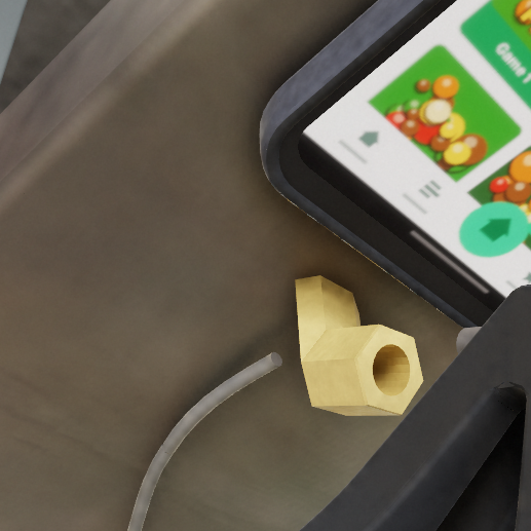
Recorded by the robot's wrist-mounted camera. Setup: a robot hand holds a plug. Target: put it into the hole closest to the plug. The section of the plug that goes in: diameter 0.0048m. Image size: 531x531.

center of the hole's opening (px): (391, 370)
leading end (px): (467, 345)
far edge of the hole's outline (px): (410, 368)
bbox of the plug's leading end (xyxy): [456, 327, 479, 362]
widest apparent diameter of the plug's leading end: 35 px
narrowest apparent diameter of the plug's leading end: 23 px
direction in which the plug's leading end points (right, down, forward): [-0.77, 0.07, 0.63]
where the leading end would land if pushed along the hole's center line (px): (342, 354)
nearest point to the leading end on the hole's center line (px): (515, 363)
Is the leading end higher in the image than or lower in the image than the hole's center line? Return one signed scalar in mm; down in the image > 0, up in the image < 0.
-3.0
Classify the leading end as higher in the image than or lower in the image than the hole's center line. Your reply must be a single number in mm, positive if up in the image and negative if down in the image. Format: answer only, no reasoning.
3.0
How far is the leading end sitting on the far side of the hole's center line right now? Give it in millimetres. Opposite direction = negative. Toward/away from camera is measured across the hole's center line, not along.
-10.3
